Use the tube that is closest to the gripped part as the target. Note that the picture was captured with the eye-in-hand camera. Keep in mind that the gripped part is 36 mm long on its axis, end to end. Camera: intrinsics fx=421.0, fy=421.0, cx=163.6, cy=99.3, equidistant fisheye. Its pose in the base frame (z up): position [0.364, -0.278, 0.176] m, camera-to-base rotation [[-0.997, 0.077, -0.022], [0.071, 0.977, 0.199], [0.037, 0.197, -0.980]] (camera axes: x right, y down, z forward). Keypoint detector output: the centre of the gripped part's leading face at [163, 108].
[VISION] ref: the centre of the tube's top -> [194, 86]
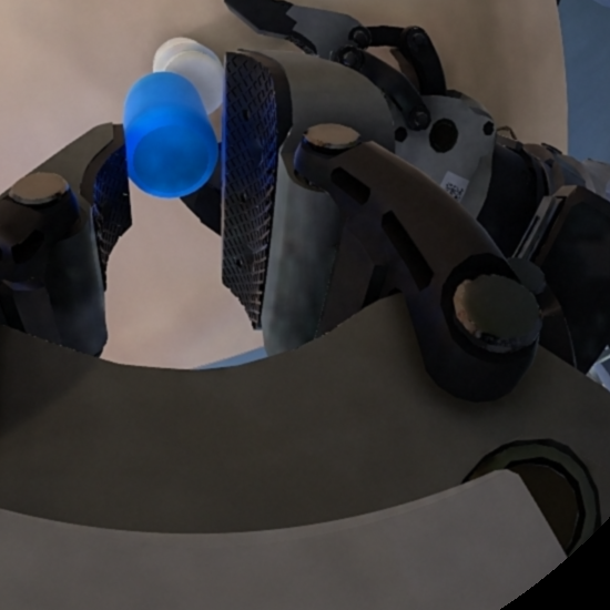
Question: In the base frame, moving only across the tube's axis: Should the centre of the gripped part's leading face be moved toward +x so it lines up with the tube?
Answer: no

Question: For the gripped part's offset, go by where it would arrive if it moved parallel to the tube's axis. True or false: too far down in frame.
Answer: True

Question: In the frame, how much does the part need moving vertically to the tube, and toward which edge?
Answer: 6 mm, toward the top edge

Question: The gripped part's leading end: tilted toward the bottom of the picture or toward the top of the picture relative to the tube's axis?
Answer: up

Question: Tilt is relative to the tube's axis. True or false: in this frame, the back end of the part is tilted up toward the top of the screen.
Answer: False

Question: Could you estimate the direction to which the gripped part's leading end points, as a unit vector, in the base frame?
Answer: [0.01, -0.13, -0.99]

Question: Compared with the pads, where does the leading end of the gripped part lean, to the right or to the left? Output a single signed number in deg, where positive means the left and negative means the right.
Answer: 1
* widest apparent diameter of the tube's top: 67 px
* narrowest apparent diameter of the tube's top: 65 px
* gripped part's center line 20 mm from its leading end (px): [166, 133]
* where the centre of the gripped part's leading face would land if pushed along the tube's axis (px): [162, 105]
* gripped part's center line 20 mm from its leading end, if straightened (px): [165, 124]
